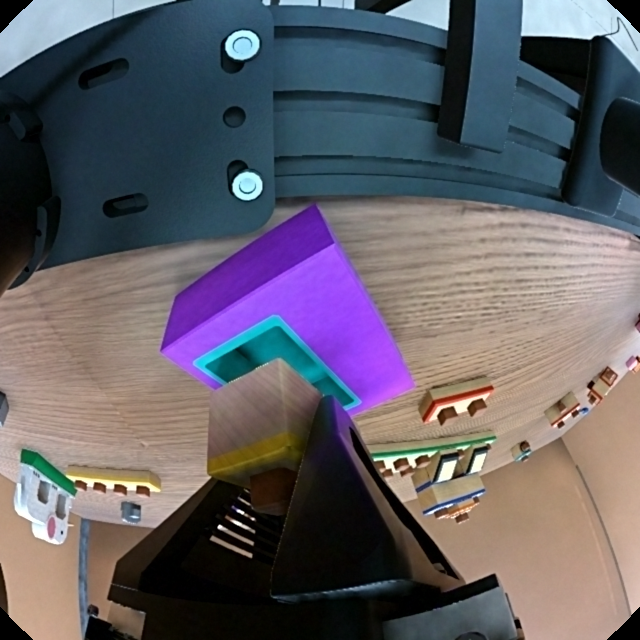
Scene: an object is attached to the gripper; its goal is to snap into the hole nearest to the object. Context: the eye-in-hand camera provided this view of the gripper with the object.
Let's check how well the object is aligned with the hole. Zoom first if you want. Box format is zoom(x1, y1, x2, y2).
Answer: zoom(130, 240, 420, 530)
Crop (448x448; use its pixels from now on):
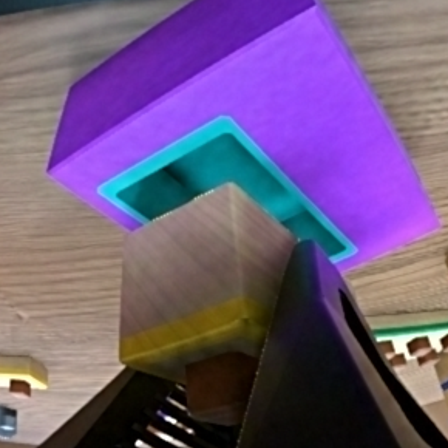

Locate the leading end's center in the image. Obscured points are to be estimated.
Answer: (252, 264)

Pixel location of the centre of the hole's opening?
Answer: (244, 228)

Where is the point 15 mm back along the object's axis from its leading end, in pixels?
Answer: (259, 315)

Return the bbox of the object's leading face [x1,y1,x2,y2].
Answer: [121, 176, 353, 317]

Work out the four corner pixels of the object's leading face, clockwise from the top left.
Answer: (121, 233), (230, 176), (353, 282), (266, 317)

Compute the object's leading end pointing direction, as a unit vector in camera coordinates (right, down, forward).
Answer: [-0.17, -0.66, 0.73]

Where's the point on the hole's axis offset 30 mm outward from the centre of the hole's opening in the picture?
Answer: (259, 325)

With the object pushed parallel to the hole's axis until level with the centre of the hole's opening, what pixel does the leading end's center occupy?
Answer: (246, 223)

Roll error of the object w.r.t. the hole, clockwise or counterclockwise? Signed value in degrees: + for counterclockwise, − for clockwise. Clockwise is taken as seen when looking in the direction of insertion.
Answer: 1

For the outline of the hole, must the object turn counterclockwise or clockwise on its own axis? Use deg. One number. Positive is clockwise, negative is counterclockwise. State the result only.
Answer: 1

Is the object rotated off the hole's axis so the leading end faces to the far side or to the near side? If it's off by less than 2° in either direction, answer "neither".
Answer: neither

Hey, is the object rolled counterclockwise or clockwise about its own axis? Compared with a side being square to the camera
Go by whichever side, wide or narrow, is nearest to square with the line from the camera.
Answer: counterclockwise

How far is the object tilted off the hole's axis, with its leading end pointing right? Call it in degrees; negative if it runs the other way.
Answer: 1
